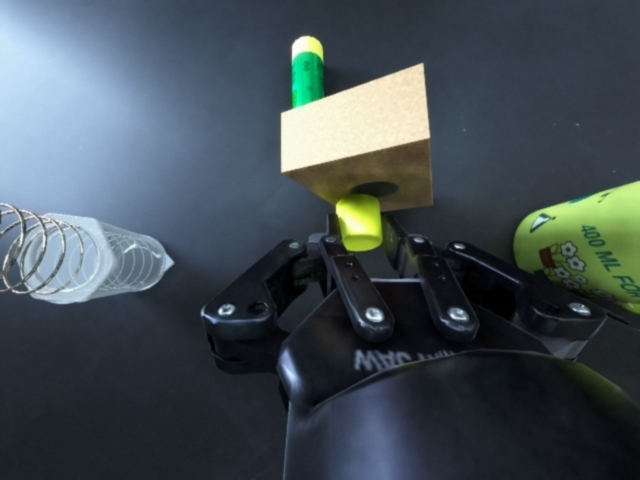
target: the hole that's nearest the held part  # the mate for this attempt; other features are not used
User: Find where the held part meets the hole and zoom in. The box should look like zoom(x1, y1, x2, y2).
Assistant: zoom(300, 150, 420, 270)
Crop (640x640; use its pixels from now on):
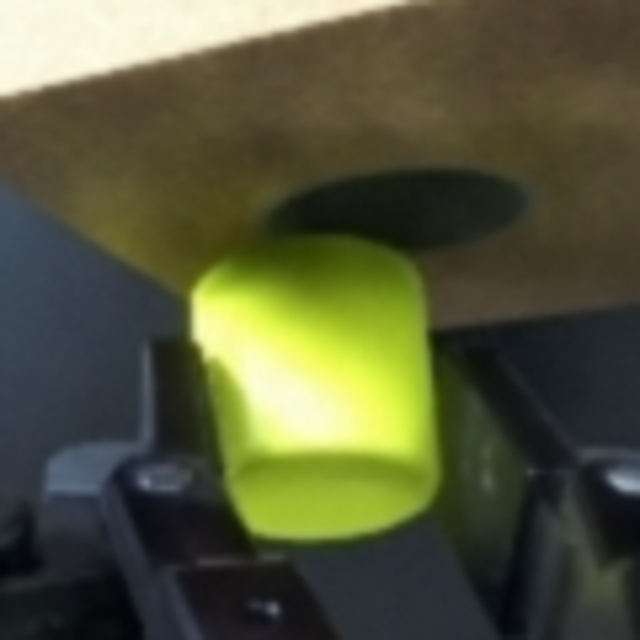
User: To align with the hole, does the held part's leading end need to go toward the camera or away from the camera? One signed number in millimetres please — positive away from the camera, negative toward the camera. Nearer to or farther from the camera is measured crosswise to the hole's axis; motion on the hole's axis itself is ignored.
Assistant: -14.1
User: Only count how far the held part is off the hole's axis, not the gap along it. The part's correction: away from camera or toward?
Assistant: Toward the camera.
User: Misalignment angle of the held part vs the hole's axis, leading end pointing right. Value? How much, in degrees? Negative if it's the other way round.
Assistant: -1
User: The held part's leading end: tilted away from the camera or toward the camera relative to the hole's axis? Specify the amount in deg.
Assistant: 17° away
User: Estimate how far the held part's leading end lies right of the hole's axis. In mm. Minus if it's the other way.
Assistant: -11.6
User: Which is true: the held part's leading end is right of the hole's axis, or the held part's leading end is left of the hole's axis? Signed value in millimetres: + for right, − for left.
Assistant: -11.6
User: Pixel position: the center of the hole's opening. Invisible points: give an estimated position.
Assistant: x=393, y=217
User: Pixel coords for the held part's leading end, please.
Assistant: x=306, y=299
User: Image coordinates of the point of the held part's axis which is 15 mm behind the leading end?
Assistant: x=312, y=397
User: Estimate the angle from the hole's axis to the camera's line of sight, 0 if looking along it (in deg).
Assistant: 72
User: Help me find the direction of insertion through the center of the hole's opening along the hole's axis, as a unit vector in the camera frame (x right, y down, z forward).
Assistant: [-0.02, -0.99, 0.13]
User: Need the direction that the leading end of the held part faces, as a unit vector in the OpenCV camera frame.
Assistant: [0.01, -0.91, 0.41]
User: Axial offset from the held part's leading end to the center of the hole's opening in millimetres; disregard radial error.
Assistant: 5.8 mm
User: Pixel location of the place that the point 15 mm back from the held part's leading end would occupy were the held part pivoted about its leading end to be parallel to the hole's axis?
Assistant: x=311, y=408
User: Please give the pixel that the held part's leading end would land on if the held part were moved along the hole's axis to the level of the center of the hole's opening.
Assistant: x=304, y=258
